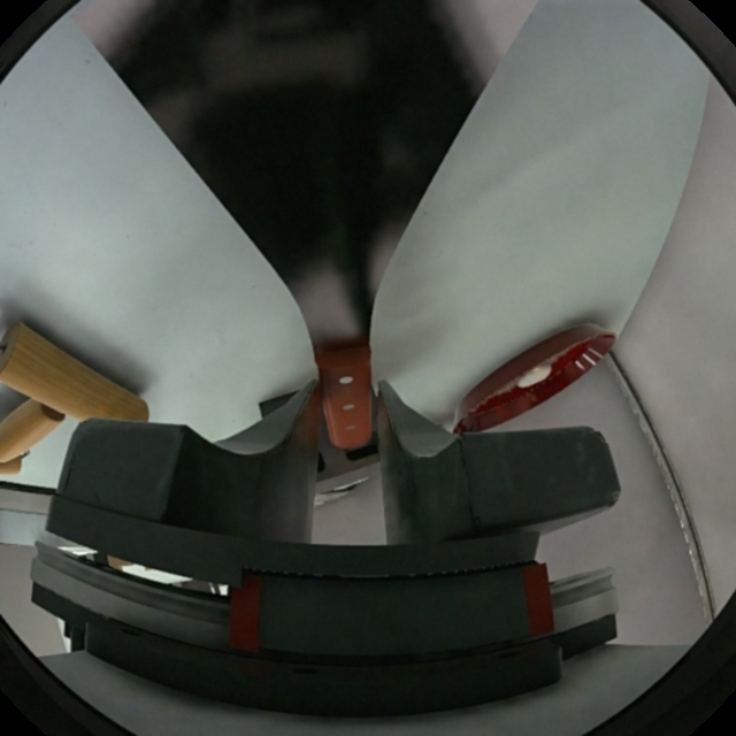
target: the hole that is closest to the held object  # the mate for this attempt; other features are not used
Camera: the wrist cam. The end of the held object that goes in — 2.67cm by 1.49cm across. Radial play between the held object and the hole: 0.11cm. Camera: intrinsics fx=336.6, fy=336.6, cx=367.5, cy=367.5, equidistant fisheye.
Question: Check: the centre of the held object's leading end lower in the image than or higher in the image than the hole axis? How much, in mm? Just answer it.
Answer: 0.3 mm higher
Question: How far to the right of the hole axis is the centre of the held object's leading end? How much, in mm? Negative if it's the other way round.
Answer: -8.8
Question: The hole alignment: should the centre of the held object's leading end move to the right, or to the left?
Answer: Right
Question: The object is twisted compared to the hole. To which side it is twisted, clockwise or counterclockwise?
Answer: Clockwise
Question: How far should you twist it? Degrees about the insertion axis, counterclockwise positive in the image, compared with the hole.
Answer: +9
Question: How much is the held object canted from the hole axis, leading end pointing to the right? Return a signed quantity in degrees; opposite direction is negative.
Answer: 0
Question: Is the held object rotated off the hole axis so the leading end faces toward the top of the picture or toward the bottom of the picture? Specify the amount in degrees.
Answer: 1 degree down
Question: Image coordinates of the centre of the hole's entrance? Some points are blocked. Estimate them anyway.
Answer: (363, 446)
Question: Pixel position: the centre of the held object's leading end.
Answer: (350, 437)
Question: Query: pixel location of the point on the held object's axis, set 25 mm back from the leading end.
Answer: (349, 425)
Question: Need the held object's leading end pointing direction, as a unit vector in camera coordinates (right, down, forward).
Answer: [-0.02, 0.48, 0.88]
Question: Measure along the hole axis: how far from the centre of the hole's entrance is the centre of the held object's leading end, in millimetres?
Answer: Can't tell exactly when looking along the axis: probably 3 to 29 mm. A side view would help.
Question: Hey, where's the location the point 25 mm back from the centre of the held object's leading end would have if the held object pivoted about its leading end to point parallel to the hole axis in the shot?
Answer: (349, 425)
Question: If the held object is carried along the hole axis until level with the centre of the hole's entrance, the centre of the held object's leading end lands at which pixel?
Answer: (351, 445)
